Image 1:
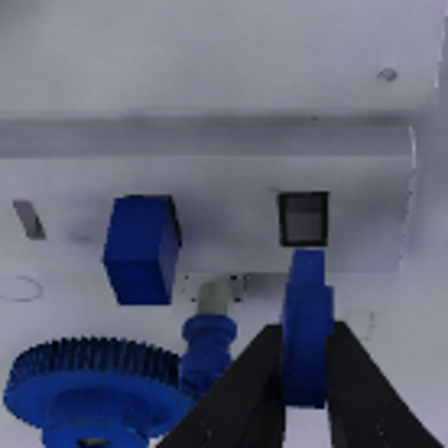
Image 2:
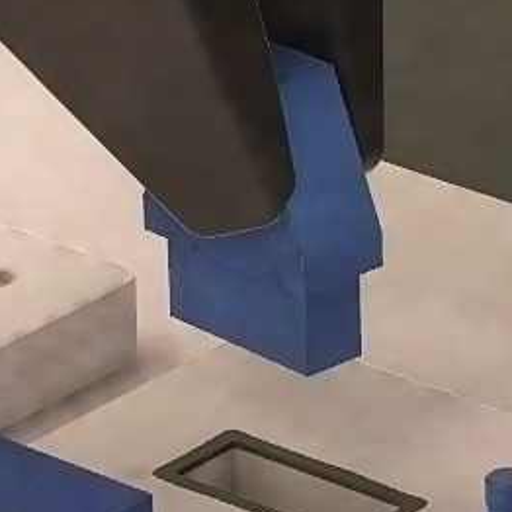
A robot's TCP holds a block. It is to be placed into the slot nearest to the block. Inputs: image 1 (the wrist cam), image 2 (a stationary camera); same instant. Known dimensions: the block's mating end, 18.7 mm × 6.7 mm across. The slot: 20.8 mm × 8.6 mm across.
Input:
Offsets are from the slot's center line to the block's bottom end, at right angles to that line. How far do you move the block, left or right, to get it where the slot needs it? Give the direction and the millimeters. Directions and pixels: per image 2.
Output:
2.1 mm right
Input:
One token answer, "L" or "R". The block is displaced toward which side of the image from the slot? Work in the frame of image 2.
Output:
L
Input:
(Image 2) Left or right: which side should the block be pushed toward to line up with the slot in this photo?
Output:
right
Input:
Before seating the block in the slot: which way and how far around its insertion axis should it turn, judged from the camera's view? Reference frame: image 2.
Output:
counterclockwise 8°
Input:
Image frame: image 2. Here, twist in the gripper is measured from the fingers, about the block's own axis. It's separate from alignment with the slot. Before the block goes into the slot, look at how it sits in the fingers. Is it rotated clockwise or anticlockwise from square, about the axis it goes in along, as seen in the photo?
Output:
It's rotated clockwise from square.
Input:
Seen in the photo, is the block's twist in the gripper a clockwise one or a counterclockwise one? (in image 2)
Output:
It's a clockwise twist.
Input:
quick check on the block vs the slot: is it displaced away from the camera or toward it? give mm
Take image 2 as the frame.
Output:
away from the camera, 2.0 mm
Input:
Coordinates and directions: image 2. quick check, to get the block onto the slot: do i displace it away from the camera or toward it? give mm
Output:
toward the camera, 2.0 mm
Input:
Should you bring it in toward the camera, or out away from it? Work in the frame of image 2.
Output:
In toward the camera
